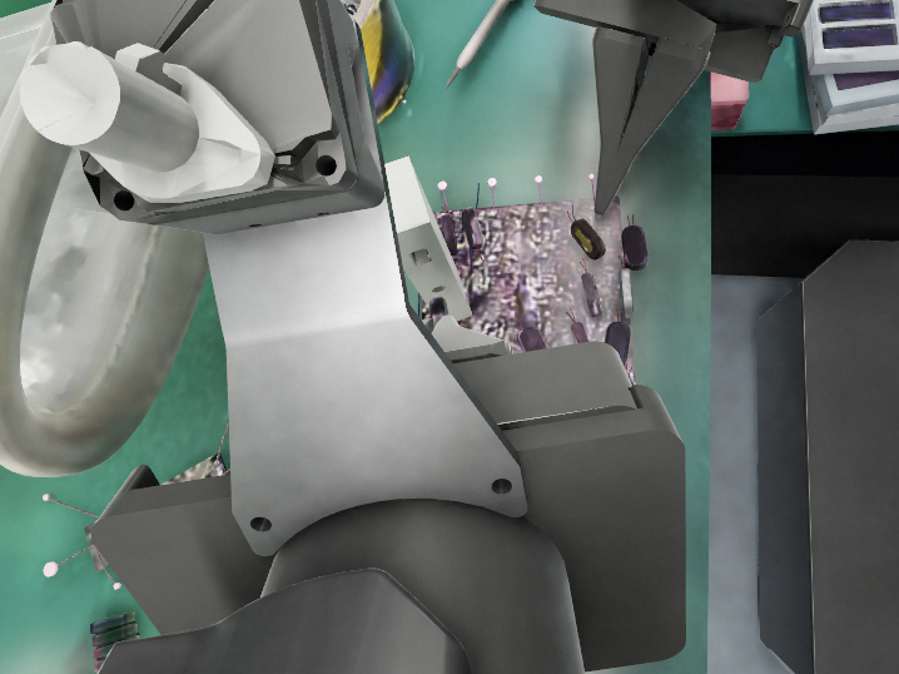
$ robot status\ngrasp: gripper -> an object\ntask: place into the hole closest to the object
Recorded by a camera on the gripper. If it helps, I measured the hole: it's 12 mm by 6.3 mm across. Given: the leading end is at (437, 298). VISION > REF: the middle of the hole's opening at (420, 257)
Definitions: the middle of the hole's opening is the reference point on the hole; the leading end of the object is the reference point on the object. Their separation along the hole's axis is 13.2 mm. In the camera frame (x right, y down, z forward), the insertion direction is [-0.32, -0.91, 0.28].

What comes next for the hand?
Swing the object's tail end 10° right, pivoting on its leading end. Move the object 1 mm left and 8 mm toward the camera. Then slide it straight in.
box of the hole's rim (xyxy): [408, 247, 432, 266]
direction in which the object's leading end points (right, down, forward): [-0.15, -0.95, 0.27]
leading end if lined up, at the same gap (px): (431, 291)
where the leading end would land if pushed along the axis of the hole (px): (427, 265)
